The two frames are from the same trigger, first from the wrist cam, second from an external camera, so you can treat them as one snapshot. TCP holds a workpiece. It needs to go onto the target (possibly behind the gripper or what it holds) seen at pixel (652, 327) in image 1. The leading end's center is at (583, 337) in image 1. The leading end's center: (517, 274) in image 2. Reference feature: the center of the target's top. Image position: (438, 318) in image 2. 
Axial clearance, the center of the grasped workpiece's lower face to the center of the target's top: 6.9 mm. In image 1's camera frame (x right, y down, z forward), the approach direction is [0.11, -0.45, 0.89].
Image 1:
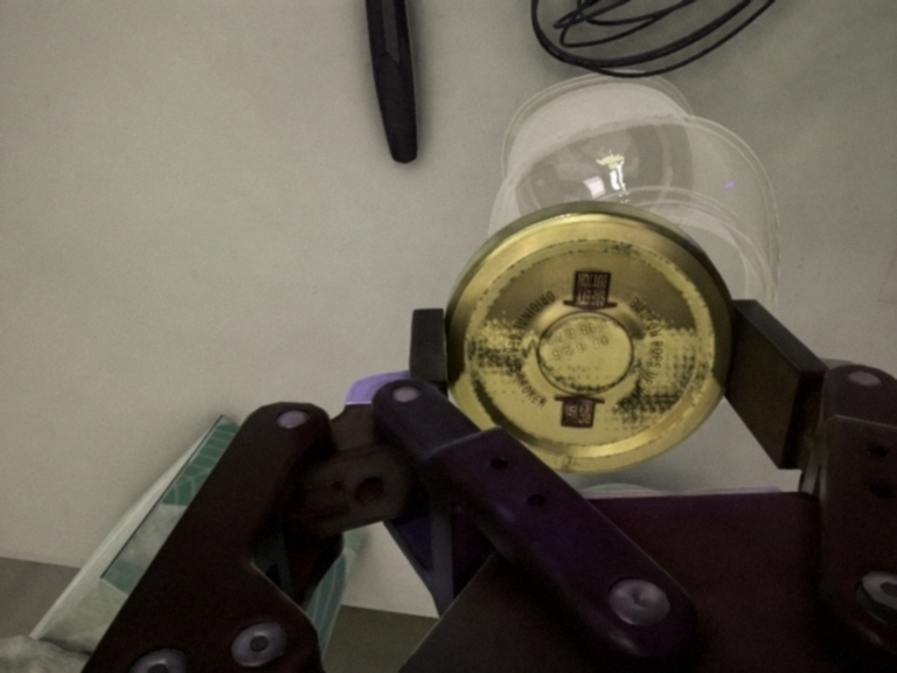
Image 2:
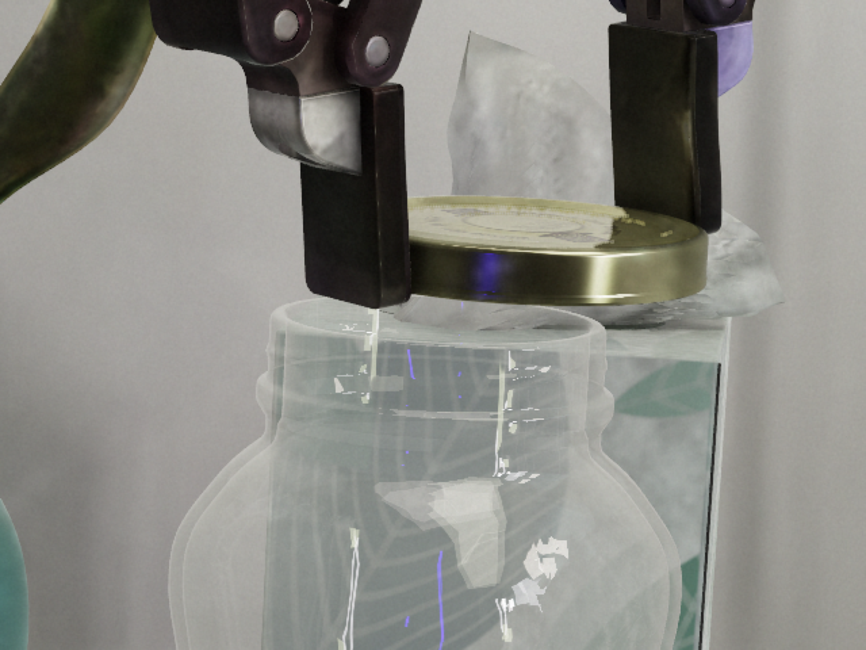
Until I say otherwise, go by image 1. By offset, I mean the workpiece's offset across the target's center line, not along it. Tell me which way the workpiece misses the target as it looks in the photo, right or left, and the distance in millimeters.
Left, 16.4 millimeters
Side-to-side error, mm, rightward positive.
-16.4 mm
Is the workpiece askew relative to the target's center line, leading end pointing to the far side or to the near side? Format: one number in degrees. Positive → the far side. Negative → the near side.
+0.9
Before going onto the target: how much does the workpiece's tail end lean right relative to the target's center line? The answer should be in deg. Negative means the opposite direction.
+1.1
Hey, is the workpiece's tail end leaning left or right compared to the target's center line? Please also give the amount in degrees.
right, 1.1°
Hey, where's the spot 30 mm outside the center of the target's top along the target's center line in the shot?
(674, 391)
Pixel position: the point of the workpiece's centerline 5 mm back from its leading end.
(584, 347)
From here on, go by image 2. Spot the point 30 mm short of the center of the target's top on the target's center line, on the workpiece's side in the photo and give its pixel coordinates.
(447, 145)
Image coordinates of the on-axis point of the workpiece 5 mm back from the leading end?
(519, 246)
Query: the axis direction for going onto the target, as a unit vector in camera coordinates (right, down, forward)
[-0.05, 0.99, 0.15]
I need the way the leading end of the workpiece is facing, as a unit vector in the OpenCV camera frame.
[-0.05, 0.98, 0.17]
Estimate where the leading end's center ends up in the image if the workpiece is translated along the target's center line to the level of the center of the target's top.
(515, 313)
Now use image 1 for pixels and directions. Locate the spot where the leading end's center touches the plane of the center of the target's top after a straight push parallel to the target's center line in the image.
(581, 325)
